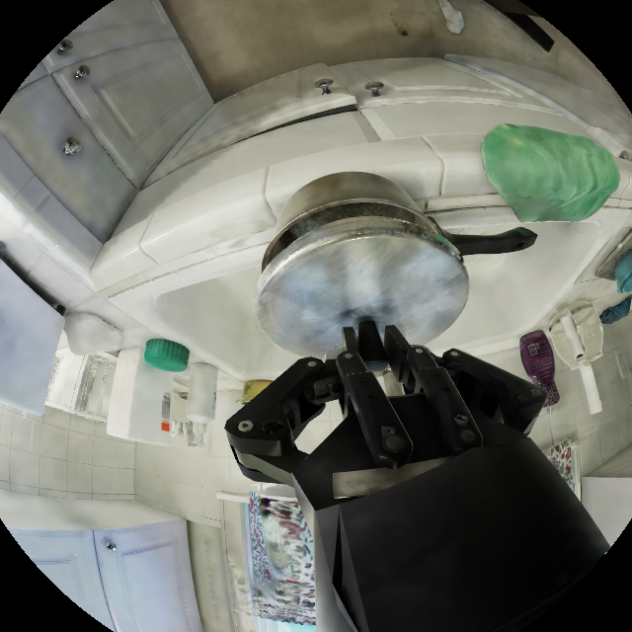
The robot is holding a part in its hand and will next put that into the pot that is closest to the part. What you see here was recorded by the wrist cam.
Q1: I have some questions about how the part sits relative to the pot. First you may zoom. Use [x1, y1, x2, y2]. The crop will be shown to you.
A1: [110, 80, 500, 470]
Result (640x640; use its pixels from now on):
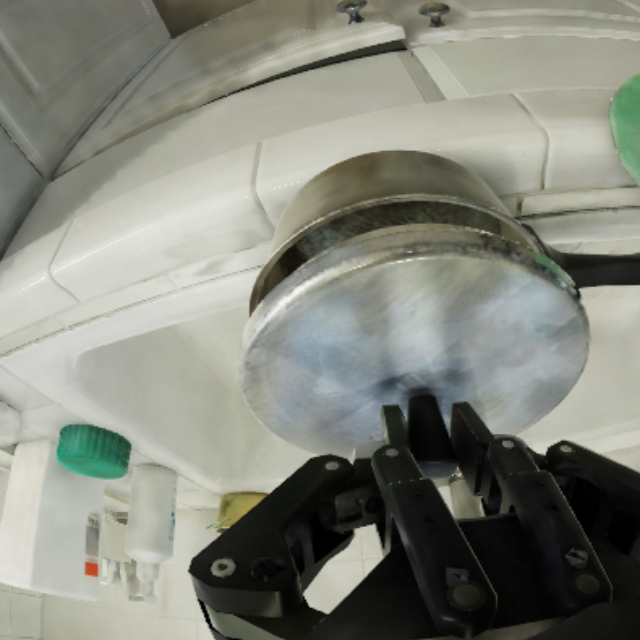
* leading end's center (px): (413, 350)
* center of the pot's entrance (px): (404, 321)
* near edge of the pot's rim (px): (381, 203)
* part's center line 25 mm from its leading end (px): (421, 396)
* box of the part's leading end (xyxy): [259, 222, 559, 424]
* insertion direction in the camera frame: [-0.05, -0.87, 0.48]
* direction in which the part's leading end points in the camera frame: [-0.03, -0.83, 0.56]
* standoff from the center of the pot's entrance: 26.3 mm
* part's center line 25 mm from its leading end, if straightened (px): (421, 398)
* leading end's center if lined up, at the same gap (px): (412, 364)
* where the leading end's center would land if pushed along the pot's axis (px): (405, 306)
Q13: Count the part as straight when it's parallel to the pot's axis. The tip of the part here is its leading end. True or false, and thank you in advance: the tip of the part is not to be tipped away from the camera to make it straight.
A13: True
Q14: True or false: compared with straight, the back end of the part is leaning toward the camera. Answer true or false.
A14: true
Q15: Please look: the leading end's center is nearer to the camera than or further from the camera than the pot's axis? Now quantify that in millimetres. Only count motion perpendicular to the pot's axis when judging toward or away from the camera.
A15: 12.3 mm nearer
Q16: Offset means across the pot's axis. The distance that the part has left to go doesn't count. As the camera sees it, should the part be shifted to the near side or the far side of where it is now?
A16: the far side
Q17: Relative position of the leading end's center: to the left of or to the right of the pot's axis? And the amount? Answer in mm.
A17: 1.9 mm right
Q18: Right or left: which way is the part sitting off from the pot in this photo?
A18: right
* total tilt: 5°
